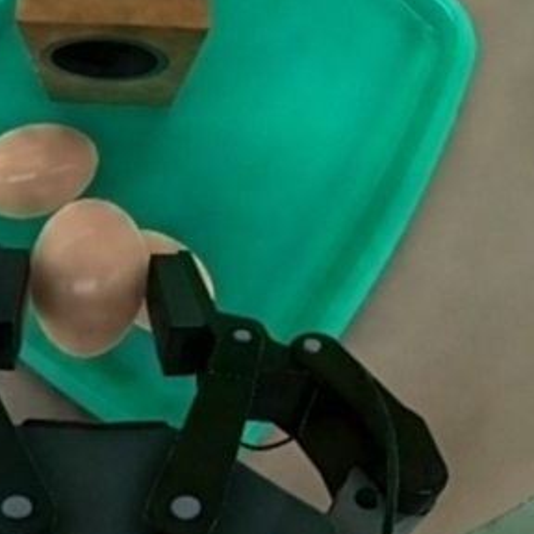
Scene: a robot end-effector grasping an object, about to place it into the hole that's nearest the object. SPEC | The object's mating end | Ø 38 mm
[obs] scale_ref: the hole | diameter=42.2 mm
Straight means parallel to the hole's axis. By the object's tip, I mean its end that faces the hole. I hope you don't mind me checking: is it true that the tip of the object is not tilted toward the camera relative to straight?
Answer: No
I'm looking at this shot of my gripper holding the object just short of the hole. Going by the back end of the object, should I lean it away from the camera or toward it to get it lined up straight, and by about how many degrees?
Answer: Toward the camera, 6°
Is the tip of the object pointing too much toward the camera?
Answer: Yes
